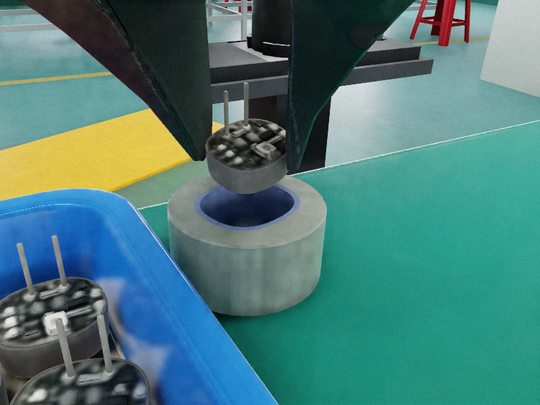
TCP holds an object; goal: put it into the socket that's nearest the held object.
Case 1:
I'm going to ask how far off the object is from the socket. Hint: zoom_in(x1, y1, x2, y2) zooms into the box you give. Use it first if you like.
zoom_in(110, 50, 350, 290)
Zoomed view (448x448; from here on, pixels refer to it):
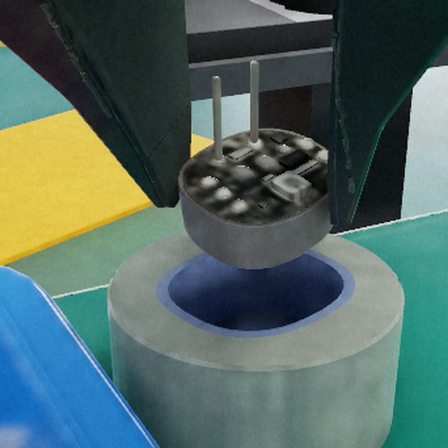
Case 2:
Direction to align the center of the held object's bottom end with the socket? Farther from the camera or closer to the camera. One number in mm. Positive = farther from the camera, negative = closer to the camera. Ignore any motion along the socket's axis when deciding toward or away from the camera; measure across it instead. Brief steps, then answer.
Bottom at x=260, y=221, socket at x=256, y=284
Gap along the axis ≈ 6.1 mm
Pushed straight in, it lands at x=260, y=252
Its miss has a component of 32.3 px farther from the camera
Scale that way ≈ 2.71 px/mm
Offset = 32.3 / 2.71 = 11.9 mm
Answer: -11.9
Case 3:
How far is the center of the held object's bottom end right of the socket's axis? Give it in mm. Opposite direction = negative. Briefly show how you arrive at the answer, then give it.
Bottom at x=260, y=221, socket at x=256, y=284
Gap along the axis ≈ 6.1 mm
Pushed straight in, it lands at x=260, y=252
Its miss has a component of 2.9 px right
Scale that way ≈ 5.75 px/mm
Offset = 2.9 / 5.75 = 0.5 mm
Answer: 0.5
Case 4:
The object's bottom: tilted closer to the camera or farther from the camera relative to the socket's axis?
farther
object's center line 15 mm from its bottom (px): x=261, y=150
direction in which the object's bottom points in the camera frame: [-0.03, 0.73, 0.68]
